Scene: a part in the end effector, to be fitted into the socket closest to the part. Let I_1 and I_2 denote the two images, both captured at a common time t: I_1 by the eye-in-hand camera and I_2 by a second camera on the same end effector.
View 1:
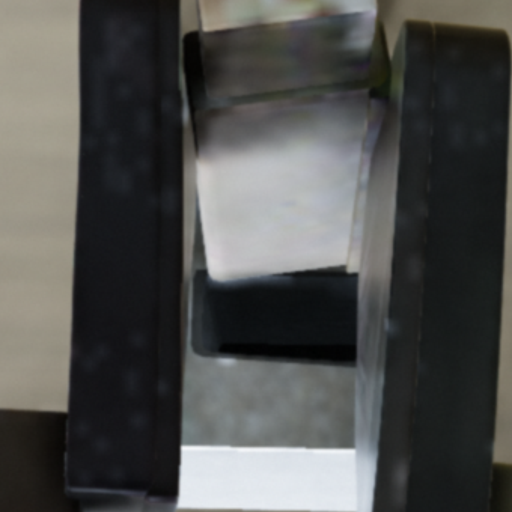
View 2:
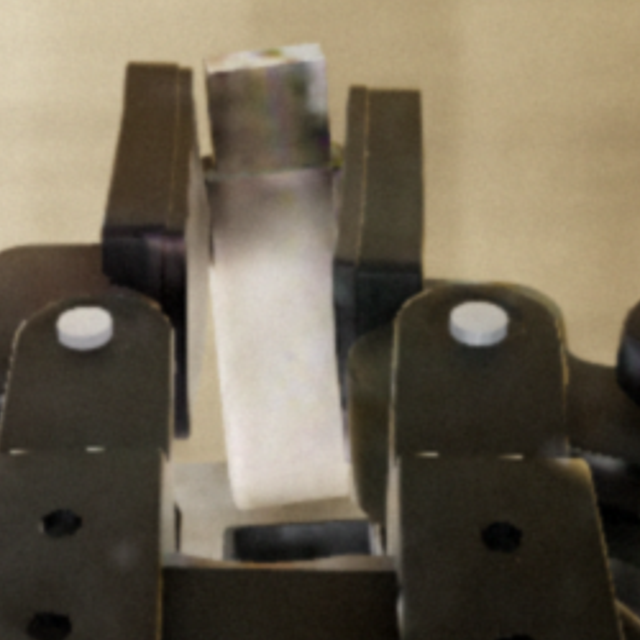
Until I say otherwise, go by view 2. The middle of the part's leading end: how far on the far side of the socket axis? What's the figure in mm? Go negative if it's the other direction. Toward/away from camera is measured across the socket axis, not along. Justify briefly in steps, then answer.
View 2: leading end at (297, 491), socket at (302, 549)
View 1: leading end at (283, 246), socket at (286, 318)
Let g be the gap along the axis, d the offset away from view 2's camera, and s the offset to the right in view 2
s ≈ 0.1 mm
In view 2 it looks 6.5 mm out along the axis: 0.75 g + 0.66 d = 6.5
In view 1 it looks 6.8 mm out along the axis: 0.24 g + 0.97 d - 0.02 s = 6.8
Solving: g = 3.2 mm, d = 6.2 mm
Answer: +6.2
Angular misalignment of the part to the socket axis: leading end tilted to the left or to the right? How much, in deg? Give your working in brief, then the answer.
Leading end at (297, 491)
50 mm back along its center line: (268, 88)
If it were straight, that would be at (256, 96)
The difference has a component of 12.4 px to the right
At about 10.11 px/mm, that's 12.4 / 10.11 = 1.2 mm
Its rear end leans asin(1.2 / 50) = 1° that way, so its leading end points to the left
Answer: left, 1°
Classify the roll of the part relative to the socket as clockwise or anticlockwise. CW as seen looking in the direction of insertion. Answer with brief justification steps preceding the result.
Across its leading end, its midline runs from (233, 500) to (361, 482)
Matched to the socket, that would run from (232, 494) to (362, 488)
So it's rolled about 9° anticlockwise
Answer: anticlockwise
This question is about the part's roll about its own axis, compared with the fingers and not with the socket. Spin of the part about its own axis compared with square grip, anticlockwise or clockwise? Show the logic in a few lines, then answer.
Across its leading end, its midline runs from (233, 500) to (361, 482)
Square in the fingers, that would run from (232, 494) to (362, 488)
So it's rolled about 9° anticlockwise
Answer: anticlockwise
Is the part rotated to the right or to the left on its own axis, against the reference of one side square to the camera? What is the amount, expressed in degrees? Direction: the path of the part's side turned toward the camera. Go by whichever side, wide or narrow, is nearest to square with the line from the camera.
right, 7°
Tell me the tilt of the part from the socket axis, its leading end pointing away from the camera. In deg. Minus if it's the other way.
-2
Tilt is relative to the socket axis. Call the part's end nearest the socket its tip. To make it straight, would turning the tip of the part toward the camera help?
No
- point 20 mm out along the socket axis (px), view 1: (282, 260)
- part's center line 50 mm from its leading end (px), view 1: (288, 14)
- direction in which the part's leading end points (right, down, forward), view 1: [0.02, 0.32, 0.95]
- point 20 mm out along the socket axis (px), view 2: (287, 405)
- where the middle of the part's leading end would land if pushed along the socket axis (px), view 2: (300, 513)
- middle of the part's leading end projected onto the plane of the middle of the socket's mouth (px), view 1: (284, 255)
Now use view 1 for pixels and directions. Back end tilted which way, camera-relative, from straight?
Away from the camera.
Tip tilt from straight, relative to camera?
2° toward the camera.
